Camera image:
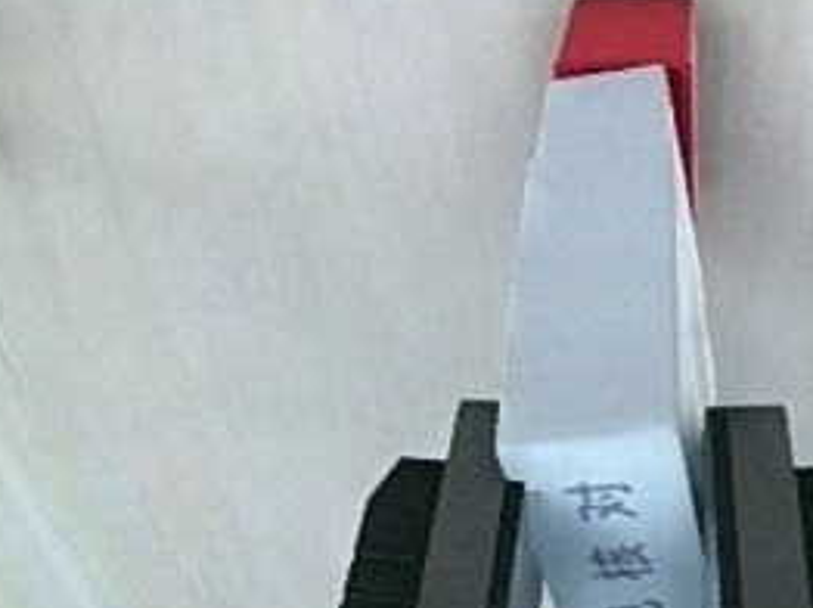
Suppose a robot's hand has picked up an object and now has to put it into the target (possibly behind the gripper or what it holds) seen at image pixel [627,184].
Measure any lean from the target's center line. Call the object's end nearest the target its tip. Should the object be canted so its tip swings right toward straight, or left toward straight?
Right
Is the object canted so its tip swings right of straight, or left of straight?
Left
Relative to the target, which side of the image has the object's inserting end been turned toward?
Left
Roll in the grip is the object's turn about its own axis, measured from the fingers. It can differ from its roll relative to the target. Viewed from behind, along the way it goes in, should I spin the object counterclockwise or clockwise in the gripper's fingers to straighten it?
clockwise
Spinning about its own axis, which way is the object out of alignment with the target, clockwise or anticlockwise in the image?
It's out anticlockwise.
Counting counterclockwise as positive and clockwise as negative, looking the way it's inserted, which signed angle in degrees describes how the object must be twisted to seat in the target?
-8°
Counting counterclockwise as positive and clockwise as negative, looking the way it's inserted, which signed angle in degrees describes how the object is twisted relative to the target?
8°
